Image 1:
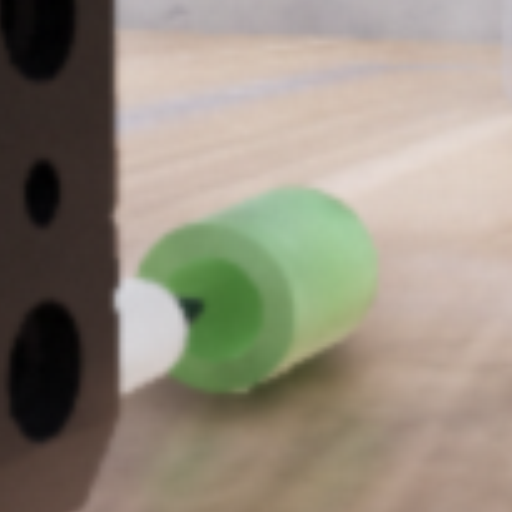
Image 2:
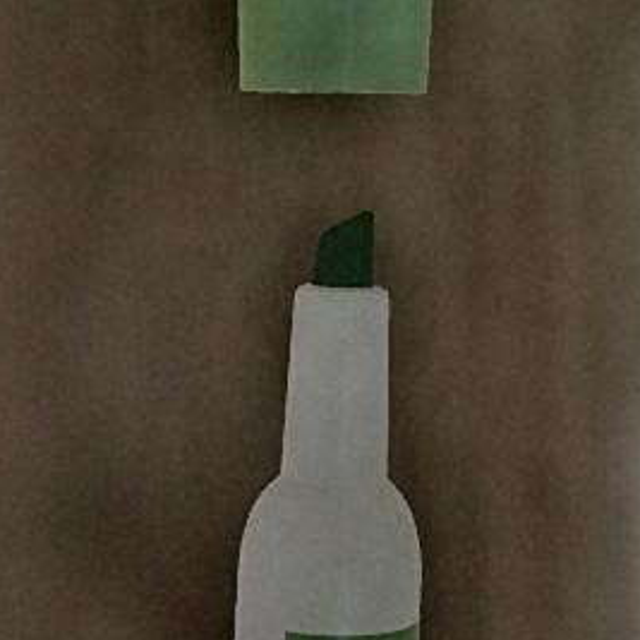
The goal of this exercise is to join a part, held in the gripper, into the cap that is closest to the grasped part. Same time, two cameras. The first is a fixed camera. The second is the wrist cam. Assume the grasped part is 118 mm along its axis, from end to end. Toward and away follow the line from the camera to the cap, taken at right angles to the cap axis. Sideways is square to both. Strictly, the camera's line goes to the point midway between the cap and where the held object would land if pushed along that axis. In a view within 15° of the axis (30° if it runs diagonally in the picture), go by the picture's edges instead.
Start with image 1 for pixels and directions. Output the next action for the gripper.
Tilt the part's back end 2.8° toward the bottom of the picture, pivoting on its leading end. Move the part 1 mm toward the bottom of the picture and 3 mm further from the camera. Then guide it straight in.
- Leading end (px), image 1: (188, 310)
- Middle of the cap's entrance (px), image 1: (212, 309)
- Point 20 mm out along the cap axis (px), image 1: (109, 358)
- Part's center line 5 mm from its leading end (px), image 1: (161, 319)
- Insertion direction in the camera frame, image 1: [0.16, -0.24, 0.96]
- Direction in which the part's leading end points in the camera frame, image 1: [0.18, -0.20, 0.96]
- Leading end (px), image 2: (355, 209)
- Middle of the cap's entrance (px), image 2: (333, 92)
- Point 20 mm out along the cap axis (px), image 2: (327, 328)
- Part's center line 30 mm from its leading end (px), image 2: (339, 555)
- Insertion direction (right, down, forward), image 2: [0.02, -0.98, -0.22]
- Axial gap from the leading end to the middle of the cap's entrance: 10 mm
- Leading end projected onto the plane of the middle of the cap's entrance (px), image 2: (358, 92)
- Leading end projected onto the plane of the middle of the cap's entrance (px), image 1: (233, 289)

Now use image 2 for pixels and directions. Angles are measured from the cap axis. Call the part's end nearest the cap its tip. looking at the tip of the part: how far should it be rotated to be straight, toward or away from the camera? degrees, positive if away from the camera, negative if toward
-2.5°

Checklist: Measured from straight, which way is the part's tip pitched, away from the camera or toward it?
The tip is pitched 2.5° away from the camera.
